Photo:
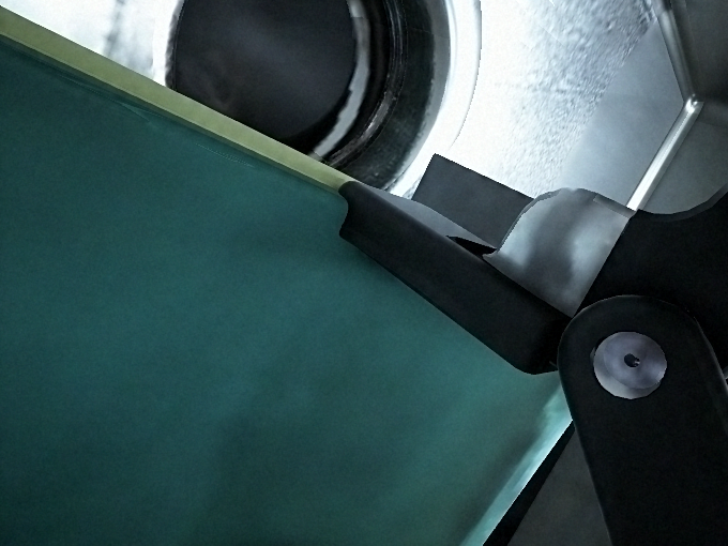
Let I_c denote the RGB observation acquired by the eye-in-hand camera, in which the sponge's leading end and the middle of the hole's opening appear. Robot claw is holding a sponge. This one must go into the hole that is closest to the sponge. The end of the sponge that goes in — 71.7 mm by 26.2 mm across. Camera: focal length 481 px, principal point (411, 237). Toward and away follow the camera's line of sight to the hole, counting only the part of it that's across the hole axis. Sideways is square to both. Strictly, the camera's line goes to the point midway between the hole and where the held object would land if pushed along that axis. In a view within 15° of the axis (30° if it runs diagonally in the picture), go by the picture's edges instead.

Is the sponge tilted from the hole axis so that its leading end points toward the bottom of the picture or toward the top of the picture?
down

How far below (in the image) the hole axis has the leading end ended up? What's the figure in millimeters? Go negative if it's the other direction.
-4.4

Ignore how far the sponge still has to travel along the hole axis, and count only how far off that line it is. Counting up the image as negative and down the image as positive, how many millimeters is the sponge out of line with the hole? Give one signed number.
-4.4 mm

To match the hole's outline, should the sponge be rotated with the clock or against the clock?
against

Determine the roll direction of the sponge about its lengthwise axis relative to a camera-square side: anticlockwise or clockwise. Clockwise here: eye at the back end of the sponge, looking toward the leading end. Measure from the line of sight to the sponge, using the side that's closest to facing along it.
clockwise

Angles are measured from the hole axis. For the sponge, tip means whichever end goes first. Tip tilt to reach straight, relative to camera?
10° away from the camera.

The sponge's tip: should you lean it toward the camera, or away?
away

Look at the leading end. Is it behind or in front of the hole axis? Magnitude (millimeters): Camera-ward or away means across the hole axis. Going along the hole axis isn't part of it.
12.9 mm in front

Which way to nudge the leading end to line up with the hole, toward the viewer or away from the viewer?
away

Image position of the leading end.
(517, 419)

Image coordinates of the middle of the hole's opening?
(511, 439)

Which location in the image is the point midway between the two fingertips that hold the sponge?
(262, 338)

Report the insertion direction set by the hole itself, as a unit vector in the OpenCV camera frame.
[0.60, 0.17, 0.78]

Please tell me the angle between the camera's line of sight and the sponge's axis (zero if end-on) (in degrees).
40

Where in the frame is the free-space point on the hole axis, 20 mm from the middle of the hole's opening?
(478, 451)

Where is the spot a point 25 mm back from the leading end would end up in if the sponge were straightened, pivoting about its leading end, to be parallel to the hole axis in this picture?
(467, 433)

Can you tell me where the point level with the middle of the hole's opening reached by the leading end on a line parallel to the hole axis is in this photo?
(544, 411)

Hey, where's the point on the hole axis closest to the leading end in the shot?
(481, 450)
